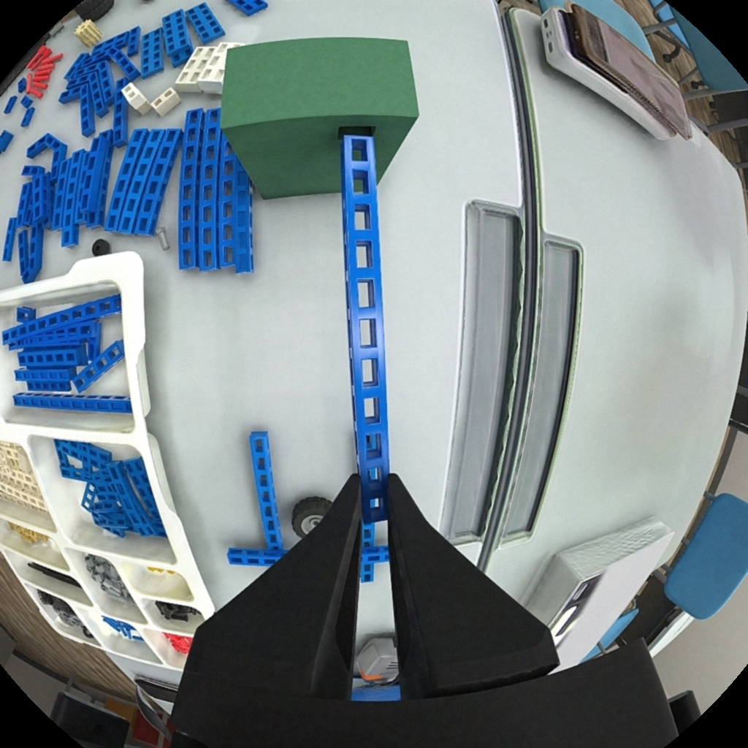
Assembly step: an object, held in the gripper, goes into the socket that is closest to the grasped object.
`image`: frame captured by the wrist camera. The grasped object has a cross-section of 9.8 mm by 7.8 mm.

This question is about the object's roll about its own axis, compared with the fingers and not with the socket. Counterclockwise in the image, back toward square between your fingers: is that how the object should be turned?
Yes

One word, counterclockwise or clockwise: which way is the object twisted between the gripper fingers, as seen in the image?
clockwise

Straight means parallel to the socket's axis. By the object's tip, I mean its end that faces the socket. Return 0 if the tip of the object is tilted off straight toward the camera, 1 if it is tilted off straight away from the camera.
1

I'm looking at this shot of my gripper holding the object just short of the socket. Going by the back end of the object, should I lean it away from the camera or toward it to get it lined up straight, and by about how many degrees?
Away from the camera, 5°

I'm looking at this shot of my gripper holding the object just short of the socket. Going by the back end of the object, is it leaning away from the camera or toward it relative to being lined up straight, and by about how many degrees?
Toward the camera, 5°

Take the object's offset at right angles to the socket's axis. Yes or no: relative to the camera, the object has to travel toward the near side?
No

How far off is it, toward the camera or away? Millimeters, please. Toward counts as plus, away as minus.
+1.4 mm
